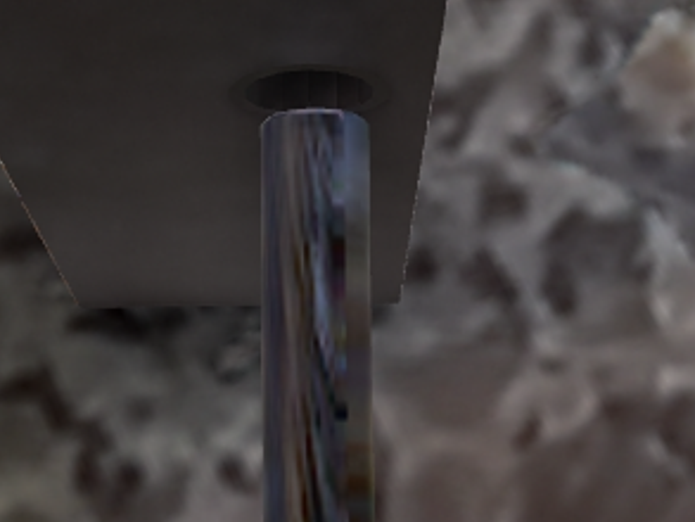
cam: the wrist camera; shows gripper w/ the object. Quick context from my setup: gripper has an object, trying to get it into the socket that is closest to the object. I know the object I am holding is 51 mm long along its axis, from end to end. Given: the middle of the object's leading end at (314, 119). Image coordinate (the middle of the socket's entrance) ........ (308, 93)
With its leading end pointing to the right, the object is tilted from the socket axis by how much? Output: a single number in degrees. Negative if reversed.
0
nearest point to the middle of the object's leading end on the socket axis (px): (309, 107)
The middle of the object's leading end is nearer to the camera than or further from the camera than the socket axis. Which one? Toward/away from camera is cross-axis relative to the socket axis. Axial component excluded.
further
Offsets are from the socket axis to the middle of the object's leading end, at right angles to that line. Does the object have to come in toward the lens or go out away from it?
in
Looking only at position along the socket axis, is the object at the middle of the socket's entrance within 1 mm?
yes
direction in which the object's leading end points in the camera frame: [-0.01, -0.99, 0.15]
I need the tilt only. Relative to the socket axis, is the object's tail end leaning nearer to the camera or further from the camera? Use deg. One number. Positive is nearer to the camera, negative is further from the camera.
-6
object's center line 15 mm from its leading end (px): (317, 347)
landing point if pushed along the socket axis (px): (314, 105)
